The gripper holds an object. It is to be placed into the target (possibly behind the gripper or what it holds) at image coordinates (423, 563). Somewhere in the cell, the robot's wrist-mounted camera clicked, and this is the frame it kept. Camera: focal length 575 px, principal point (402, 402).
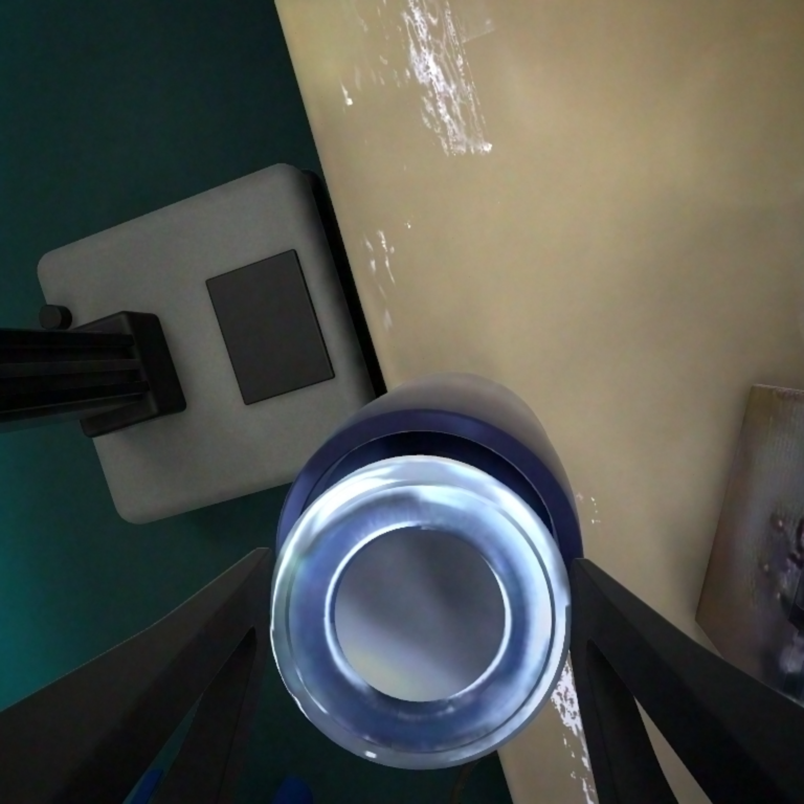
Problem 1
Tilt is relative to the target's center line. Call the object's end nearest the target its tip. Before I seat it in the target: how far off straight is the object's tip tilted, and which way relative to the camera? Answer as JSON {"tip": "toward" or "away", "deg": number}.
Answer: {"tip": "away", "deg": 9.6}
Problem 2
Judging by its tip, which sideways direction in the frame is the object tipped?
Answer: Left
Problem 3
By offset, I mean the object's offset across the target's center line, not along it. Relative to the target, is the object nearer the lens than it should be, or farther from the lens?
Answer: Farther
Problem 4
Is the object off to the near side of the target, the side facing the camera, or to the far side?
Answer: far
